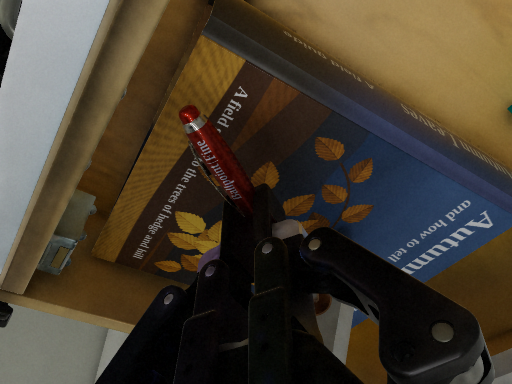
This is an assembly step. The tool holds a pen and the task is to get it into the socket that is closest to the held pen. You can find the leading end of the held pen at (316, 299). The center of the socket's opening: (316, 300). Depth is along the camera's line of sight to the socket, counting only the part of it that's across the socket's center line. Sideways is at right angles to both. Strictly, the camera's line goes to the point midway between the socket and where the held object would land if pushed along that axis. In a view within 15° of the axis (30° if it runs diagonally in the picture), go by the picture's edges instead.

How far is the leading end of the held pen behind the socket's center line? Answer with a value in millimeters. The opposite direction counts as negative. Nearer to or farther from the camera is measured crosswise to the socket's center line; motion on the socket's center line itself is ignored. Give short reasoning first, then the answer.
Leading end at (316, 299), socket at (316, 300)
Gap along the axis ≈ 3.5 mm
Pushed straight in, it lands at (318, 302)
Its miss has a component of 2.7 px toward the viewer
Scale that way ≈ 1.52 px/mm
Offset = 2.7 / 1.52 = 1.8 mm
So: -1.8
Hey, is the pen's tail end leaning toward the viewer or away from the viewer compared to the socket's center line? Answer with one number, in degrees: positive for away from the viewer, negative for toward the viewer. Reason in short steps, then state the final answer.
If it were straight, the pen would be seen about 33° from end-on
It's seen about 39° from end-on
Its tail end leans 39 - 33 = 6° away from the viewer, so its leading end points toward the viewer
So: 6
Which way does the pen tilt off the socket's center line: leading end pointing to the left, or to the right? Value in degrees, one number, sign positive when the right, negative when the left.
1
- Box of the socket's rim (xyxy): [302, 287, 330, 314]
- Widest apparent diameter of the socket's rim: 29 px
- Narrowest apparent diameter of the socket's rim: 25 px
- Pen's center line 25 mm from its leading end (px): (298, 274)
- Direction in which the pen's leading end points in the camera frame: [0.46, 0.70, 0.54]
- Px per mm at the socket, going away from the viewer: 1.5
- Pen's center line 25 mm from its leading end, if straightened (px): (301, 277)
